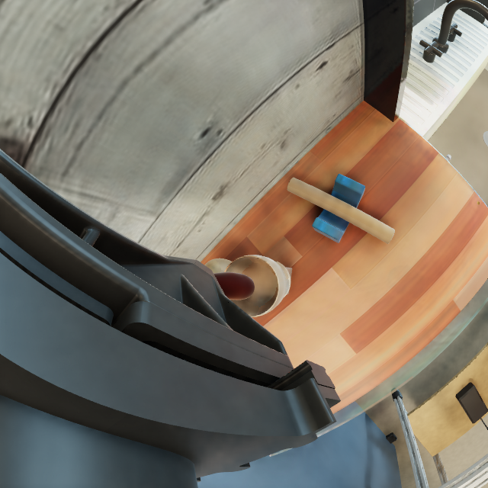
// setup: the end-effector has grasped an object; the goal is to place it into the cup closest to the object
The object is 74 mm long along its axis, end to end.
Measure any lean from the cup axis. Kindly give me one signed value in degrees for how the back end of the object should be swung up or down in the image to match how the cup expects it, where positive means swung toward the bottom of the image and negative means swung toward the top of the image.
+9°
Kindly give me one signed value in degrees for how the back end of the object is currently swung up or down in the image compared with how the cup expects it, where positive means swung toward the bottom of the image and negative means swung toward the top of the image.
-9°
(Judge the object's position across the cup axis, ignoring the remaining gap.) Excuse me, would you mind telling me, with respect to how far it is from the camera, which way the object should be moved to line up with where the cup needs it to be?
Nearer the camera
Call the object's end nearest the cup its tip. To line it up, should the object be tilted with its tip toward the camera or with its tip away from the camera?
Tilt it 5° with its tip away from the camera.
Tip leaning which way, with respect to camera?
Toward the camera.
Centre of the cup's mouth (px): (248, 286)
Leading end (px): (244, 287)
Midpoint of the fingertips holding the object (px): (190, 278)
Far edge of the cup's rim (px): (223, 292)
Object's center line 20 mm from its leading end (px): (230, 285)
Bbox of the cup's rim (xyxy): [222, 257, 277, 315]
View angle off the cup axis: 22 deg
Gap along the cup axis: 2.5 mm
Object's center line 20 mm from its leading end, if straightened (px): (233, 290)
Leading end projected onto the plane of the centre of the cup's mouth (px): (246, 287)
